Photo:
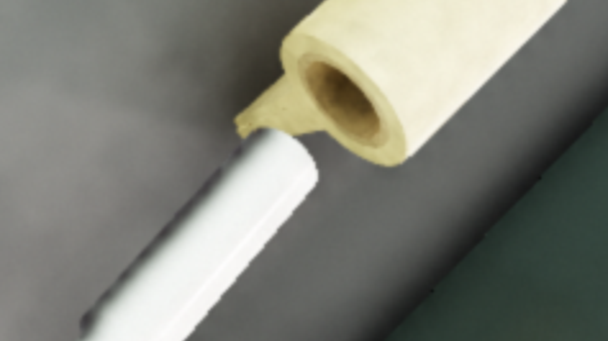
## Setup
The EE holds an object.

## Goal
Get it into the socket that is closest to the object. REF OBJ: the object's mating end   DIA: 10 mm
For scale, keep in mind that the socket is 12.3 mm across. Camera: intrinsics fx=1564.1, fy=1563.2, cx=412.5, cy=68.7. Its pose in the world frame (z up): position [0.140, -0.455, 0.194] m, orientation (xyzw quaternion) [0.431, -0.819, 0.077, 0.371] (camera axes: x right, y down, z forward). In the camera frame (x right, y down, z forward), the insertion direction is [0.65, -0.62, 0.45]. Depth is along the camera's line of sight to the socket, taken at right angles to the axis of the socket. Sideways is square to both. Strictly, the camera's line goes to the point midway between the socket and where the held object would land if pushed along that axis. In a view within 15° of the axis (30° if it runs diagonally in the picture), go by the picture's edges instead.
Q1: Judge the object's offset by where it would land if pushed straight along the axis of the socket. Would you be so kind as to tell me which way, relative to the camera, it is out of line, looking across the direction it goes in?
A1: Away from the camera
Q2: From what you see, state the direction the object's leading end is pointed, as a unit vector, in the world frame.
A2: [-0.06, -0.97, -0.22]
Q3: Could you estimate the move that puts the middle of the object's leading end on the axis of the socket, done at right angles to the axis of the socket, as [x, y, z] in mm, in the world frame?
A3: [1.7, 0.0, 2.1]
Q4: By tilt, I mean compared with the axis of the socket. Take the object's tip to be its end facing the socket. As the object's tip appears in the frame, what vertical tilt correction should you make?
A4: Tip tilted down
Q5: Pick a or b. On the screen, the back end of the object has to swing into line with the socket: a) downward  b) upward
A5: b
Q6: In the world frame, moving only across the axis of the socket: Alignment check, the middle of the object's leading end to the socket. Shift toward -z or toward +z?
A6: +z
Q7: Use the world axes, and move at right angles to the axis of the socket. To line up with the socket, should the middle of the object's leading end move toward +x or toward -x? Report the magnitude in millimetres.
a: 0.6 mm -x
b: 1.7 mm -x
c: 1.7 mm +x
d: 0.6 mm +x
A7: c
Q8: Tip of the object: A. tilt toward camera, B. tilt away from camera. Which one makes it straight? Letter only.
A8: A
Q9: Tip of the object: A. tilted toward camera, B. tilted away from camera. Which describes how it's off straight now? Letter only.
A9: B
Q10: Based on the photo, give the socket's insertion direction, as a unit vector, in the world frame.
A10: [0.00, -1.00, 0.00]
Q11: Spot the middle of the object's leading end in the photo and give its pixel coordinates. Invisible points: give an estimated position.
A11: [282, 158]
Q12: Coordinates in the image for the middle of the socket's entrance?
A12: [342, 100]
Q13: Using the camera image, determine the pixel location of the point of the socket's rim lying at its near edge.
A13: [358, 86]
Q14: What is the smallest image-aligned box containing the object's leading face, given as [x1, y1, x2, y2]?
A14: [248, 126, 317, 190]
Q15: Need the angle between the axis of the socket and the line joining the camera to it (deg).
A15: 66 deg
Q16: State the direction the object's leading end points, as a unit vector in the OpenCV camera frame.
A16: [0.50, -0.60, 0.62]
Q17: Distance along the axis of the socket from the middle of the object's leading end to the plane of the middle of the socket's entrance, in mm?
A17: 9.8 mm
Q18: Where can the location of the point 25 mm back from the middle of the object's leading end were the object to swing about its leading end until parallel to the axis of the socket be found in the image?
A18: [130, 300]
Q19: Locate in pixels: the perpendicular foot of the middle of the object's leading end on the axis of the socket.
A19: [287, 152]
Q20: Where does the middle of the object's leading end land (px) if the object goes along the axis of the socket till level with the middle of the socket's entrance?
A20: [337, 107]
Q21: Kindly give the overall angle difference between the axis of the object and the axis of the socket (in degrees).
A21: 13 deg
